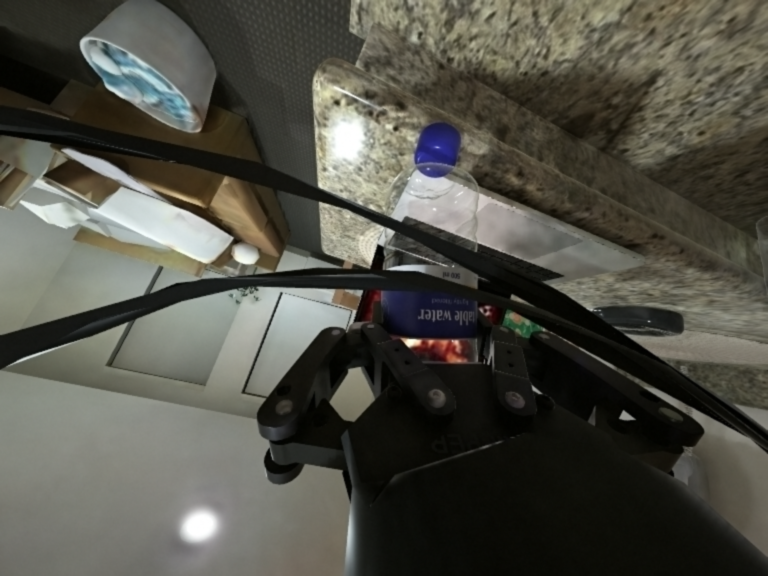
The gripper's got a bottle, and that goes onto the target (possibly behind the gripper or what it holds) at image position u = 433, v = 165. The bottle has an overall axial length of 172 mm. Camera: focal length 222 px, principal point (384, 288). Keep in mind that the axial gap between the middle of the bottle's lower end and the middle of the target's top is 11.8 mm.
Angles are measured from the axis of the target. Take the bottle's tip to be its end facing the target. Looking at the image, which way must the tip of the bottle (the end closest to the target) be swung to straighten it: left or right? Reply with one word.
right
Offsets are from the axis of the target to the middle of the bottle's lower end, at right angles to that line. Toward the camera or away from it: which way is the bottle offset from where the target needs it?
Away
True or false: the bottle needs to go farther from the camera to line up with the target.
False
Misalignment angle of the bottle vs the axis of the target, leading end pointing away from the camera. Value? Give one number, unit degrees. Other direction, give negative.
-10
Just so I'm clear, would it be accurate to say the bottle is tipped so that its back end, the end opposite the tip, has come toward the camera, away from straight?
No
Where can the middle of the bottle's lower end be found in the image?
(429, 184)
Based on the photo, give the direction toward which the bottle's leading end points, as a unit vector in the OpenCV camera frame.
[0.04, -1.00, 0.08]
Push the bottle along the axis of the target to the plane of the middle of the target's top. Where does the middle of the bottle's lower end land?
(432, 170)
